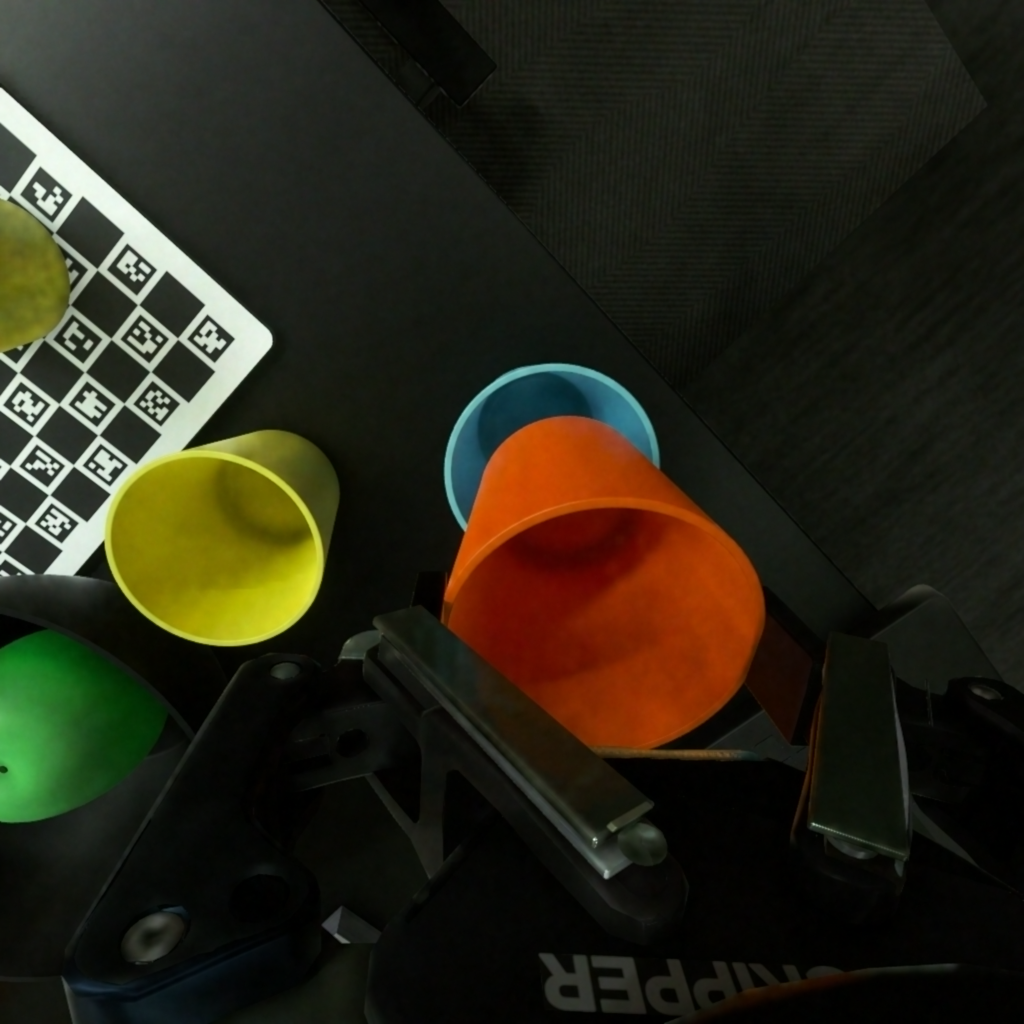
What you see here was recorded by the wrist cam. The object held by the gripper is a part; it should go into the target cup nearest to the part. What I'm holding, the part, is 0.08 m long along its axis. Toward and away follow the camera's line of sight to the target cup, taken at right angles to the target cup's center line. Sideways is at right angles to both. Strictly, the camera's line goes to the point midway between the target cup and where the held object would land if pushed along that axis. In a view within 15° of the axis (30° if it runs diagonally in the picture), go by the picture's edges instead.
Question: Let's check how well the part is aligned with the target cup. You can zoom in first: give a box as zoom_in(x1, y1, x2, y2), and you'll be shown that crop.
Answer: zoom_in(350, 290, 770, 710)
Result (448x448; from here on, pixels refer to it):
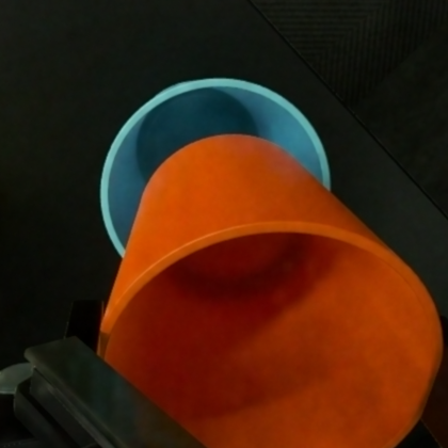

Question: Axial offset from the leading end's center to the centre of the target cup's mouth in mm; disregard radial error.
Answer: 11 mm

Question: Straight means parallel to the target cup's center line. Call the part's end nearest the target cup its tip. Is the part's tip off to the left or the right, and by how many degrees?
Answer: The right, 4°

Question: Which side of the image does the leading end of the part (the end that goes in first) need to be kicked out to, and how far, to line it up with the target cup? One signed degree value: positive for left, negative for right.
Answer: 4°

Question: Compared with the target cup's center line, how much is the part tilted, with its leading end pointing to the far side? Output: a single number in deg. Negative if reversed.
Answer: -8

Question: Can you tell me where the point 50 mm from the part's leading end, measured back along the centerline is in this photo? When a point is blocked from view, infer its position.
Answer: (249, 302)

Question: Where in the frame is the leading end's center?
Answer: (227, 217)

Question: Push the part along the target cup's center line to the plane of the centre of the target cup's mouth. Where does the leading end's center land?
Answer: (223, 207)

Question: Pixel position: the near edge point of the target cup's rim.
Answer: (176, 94)

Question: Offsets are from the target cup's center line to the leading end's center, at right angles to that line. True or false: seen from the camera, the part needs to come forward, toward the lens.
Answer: True

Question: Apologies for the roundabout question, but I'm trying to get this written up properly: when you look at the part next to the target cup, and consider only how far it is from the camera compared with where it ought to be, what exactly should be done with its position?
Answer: Move it closer to the camera
